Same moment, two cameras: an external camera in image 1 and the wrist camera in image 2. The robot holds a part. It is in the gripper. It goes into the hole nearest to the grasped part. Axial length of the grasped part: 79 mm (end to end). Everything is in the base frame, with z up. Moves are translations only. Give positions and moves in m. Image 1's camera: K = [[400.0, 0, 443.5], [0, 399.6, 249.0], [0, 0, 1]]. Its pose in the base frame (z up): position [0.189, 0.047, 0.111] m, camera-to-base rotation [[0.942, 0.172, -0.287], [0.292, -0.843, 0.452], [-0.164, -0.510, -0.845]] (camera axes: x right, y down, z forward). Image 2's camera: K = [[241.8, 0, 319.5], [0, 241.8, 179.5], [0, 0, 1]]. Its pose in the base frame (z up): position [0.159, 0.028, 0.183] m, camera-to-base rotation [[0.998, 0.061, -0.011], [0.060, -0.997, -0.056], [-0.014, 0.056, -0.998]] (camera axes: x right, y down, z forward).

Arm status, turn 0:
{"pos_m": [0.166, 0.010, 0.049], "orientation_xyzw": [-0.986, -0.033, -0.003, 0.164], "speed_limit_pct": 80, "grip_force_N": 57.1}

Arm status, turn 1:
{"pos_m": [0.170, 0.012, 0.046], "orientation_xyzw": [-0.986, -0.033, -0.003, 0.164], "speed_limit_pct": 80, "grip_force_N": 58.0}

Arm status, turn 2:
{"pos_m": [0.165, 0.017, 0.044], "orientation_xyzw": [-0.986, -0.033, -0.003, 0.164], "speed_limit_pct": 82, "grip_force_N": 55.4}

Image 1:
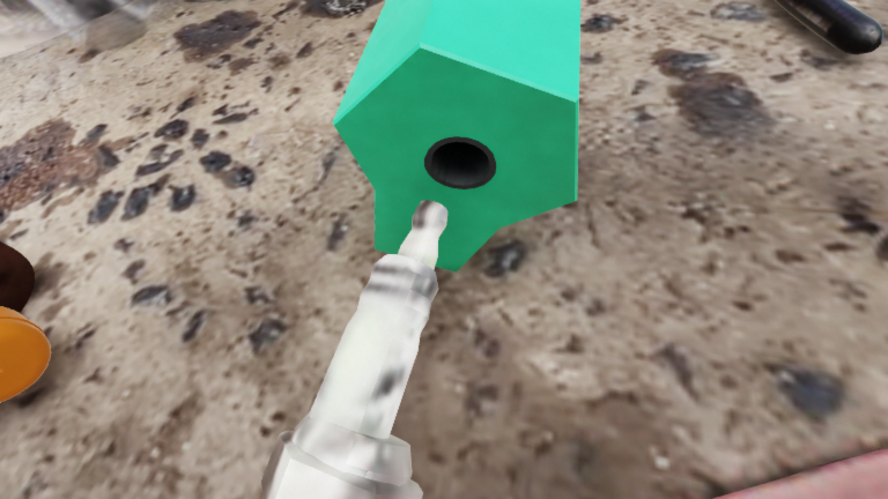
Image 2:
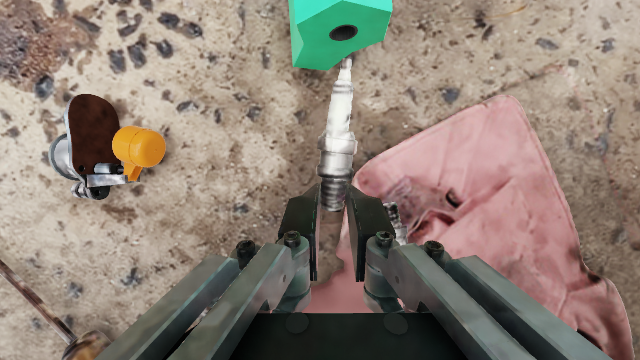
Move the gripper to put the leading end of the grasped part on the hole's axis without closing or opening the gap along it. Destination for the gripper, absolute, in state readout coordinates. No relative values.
[0.165, 0.017, 0.035]
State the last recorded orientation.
[-0.986, -0.033, -0.003, 0.164]
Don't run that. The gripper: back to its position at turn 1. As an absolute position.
[0.170, 0.012, 0.046]
